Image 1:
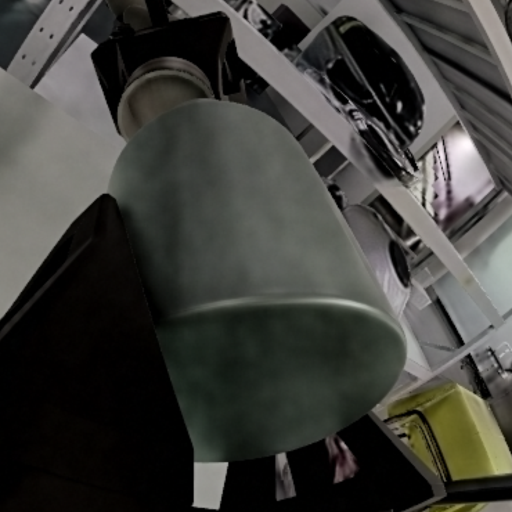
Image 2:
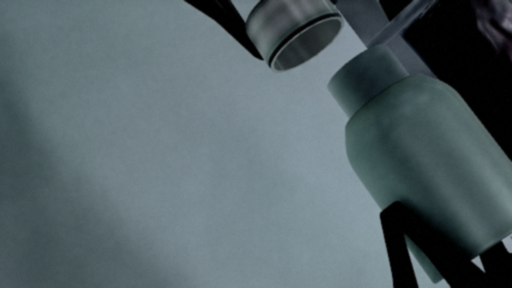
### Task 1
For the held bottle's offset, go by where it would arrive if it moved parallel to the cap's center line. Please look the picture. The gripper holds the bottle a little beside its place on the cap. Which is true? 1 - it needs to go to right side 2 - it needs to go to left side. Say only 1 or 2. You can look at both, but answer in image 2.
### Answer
2

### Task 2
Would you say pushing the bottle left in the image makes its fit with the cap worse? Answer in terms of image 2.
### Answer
No
